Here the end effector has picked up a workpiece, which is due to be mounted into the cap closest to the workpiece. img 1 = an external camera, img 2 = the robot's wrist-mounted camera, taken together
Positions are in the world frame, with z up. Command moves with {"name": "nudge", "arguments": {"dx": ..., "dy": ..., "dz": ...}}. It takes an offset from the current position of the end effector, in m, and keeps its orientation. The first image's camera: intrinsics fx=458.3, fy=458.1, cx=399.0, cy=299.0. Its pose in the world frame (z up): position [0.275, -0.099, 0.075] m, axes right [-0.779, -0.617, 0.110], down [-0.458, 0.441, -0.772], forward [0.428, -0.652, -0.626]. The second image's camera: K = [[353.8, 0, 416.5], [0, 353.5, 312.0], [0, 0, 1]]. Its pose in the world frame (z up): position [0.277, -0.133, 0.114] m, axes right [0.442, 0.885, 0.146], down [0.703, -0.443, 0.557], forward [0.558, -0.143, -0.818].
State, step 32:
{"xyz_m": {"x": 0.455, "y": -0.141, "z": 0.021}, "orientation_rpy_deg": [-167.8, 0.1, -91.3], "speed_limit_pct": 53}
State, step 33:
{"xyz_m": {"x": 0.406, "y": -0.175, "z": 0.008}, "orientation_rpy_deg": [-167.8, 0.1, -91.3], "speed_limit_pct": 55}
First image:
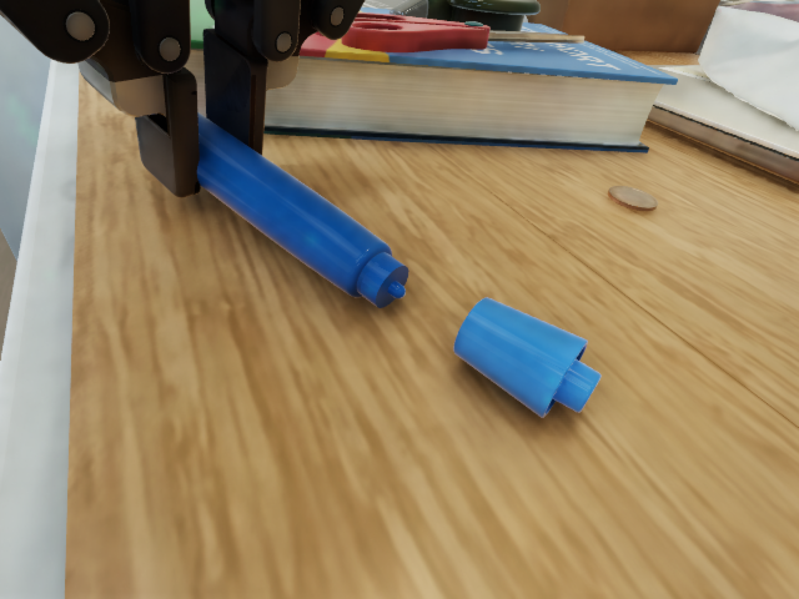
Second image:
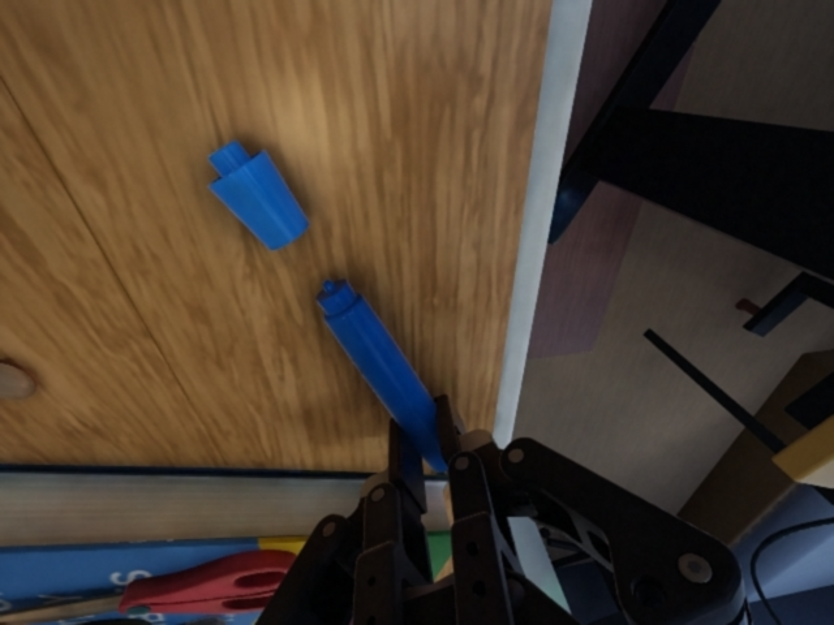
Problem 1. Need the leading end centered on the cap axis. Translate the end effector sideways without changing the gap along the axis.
{"name": "nudge", "arguments": {"dx": 0.000, "dy": 0.001, "dz": 0.003}}
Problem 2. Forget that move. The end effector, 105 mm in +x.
{"name": "nudge", "arguments": {"dx": 0.105, "dy": 0.000, "dz": 0.000}}
